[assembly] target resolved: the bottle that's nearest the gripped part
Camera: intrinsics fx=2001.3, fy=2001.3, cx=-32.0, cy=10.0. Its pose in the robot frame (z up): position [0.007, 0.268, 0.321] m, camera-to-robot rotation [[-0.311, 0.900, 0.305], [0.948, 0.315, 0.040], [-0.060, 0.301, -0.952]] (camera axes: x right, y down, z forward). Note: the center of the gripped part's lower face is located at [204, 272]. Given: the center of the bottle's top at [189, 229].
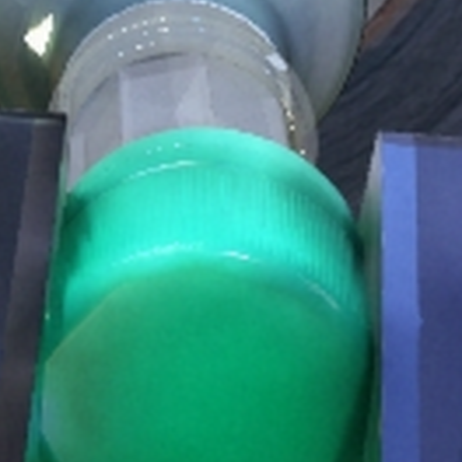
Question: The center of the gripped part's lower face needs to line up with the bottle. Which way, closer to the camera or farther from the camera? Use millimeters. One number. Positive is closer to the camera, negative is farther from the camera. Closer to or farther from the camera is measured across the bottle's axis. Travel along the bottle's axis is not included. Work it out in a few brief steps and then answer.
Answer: Leading end at [204, 272], bottle at [189, 229]
Gap along the axis ≈ 13.3 mm
Pushed straight on, it lands at [195, 206]
Its miss has a component of 22.1 px closer to the camera
Scale that way ≈ 10.79 px/mm
Offset = 22.1 / 10.79 = 2.0 mm
Final answer: -2.0

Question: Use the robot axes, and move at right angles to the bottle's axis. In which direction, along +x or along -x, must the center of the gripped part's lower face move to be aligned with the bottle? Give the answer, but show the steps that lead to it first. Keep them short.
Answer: Move right ≈ -0.8 mm, along [-0.44, 0.90, 0.00]
Move farther from the camera ≈ 2.0 mm, along [0.90, 0.44, 0.00]
x: -0.8 × -0.44 + 2.0 × 0.9 = 2.2 mm
Final answer: +x

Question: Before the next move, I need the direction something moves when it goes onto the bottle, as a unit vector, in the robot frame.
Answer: [0.00, 0.00, -1.00]

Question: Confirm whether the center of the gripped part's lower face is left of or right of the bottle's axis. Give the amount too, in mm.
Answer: right, 0.8 mm

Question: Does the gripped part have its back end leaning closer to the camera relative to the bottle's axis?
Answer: no

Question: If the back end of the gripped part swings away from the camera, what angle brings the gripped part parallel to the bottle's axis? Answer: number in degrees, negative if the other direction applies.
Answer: -3

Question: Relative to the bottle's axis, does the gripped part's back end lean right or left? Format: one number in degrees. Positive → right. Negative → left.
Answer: -4

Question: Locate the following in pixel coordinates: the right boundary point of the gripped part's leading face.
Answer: [366, 261]

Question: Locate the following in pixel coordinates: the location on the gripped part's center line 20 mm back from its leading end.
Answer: [202, 408]

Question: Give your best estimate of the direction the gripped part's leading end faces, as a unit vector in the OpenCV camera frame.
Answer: [0.12, -0.35, 0.93]
